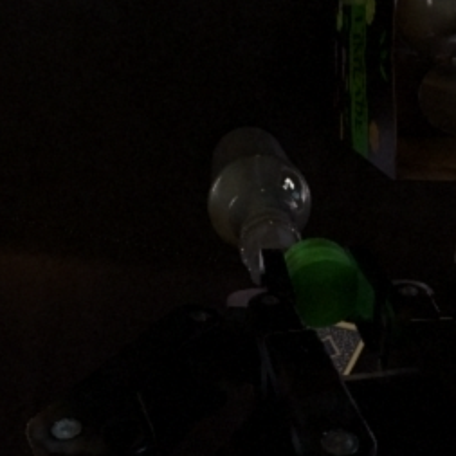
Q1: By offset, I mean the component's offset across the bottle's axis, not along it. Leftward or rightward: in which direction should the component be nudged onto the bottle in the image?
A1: Leftward
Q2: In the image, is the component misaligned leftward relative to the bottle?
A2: No
